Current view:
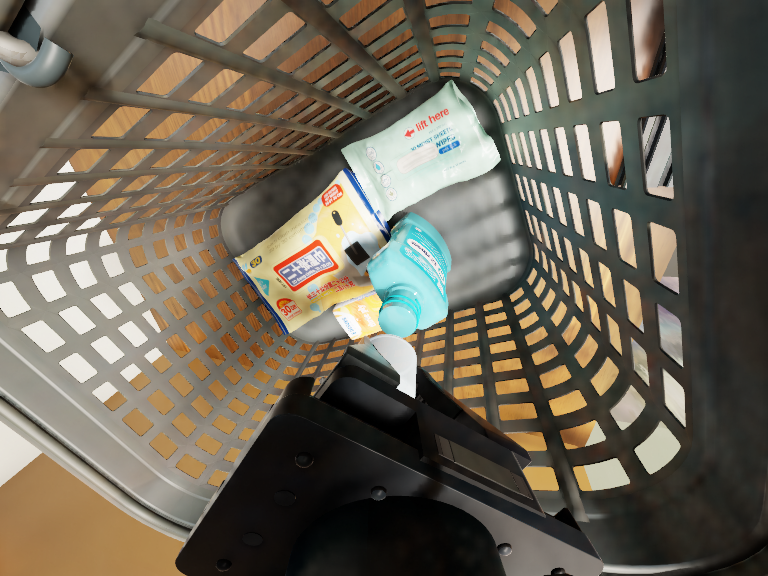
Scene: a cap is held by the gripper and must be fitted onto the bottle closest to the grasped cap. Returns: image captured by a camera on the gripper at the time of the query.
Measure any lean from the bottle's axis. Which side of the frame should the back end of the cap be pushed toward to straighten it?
Left
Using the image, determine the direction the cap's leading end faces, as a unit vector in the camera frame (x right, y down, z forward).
[0.10, -0.49, 0.86]
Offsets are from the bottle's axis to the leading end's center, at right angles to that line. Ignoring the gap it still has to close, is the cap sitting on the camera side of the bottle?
No
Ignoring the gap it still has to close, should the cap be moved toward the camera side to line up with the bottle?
Yes
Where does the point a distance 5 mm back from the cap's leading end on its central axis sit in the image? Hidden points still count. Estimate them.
(387, 359)
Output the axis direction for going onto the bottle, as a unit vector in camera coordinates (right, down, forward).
[0.23, -0.48, 0.85]
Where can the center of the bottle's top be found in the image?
(396, 323)
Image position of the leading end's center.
(388, 353)
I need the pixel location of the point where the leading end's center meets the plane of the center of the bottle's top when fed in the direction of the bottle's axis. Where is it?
(395, 330)
